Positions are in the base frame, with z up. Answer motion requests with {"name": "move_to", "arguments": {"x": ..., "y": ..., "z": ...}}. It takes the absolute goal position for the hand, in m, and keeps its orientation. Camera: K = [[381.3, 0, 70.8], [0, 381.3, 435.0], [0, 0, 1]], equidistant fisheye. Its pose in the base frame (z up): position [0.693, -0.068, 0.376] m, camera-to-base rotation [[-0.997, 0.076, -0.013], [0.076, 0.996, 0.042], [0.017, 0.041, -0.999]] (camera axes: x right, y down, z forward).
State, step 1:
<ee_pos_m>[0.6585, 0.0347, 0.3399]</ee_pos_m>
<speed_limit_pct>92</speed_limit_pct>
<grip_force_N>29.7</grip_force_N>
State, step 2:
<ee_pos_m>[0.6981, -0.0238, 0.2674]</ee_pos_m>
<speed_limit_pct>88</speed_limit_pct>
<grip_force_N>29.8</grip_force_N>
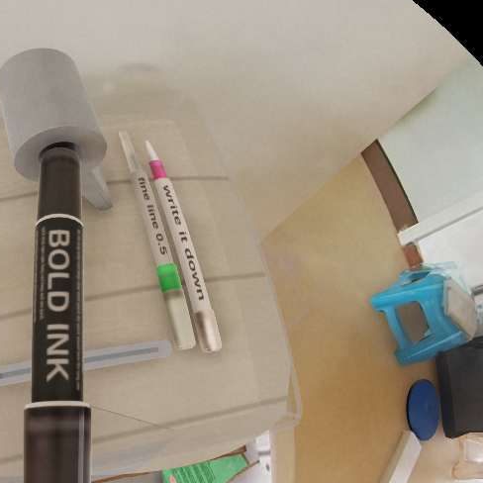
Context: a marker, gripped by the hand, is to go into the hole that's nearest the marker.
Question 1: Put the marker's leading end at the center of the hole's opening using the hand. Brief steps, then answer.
Now at [0.6981, -0.0238, 0.2674]
Move by [-0.0002, -0.0047, -0.0056]
x: 0.6981 - 0.0002 = 0.6979
y: -0.0238 - 0.0047 = -0.0285
z: 0.2674 - 0.0056 = 0.2618
Answer: {"name": "move_to", "arguments": {"x": 0.6979, "y": -0.0285, "z": 0.2618}}
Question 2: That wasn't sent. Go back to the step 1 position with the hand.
{"name": "move_to", "arguments": {"x": 0.6585, "y": 0.0347, "z": 0.3399}}
